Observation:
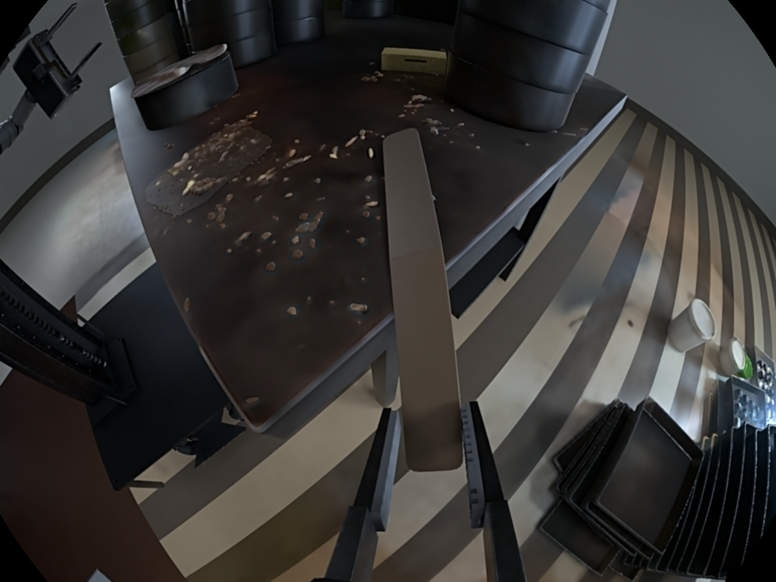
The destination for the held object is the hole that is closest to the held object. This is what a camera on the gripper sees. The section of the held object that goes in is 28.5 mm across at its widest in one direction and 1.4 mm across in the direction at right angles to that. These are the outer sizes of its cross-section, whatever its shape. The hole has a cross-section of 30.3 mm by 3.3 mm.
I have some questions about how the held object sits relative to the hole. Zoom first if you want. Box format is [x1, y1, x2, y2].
[270, 10, 530, 270]
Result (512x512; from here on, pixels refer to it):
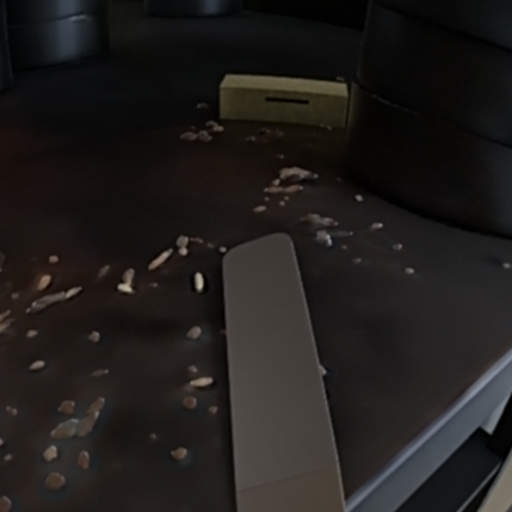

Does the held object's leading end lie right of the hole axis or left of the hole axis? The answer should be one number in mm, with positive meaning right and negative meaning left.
-3

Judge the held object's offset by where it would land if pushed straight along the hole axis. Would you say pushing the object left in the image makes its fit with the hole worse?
Yes

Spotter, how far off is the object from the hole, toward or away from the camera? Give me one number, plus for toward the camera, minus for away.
+2 mm

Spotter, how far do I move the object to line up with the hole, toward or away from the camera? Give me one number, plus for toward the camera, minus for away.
-2 mm

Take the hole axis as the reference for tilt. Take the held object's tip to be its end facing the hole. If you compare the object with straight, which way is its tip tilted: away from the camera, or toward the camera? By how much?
Toward the camera, 4 degrees

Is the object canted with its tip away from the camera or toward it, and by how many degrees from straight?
Tip toward the camera, 4°

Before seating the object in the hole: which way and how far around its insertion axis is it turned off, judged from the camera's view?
counterclockwise 23°

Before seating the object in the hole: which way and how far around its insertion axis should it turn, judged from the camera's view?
clockwise 23°

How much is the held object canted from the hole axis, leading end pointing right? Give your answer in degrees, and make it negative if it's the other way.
-10

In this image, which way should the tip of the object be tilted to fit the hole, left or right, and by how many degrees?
Right, 10 degrees

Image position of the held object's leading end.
(255, 240)

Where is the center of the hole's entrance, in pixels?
(287, 100)

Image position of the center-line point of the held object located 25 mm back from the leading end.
(260, 278)

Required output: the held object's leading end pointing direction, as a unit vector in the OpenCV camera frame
[-0.05, -0.90, 0.44]

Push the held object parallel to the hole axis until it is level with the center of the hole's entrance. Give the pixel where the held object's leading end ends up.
(283, 97)

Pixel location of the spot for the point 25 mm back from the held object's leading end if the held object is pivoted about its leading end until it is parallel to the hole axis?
(249, 272)

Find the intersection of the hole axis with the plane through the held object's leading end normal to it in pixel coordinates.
(261, 246)

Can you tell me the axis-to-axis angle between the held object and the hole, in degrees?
11
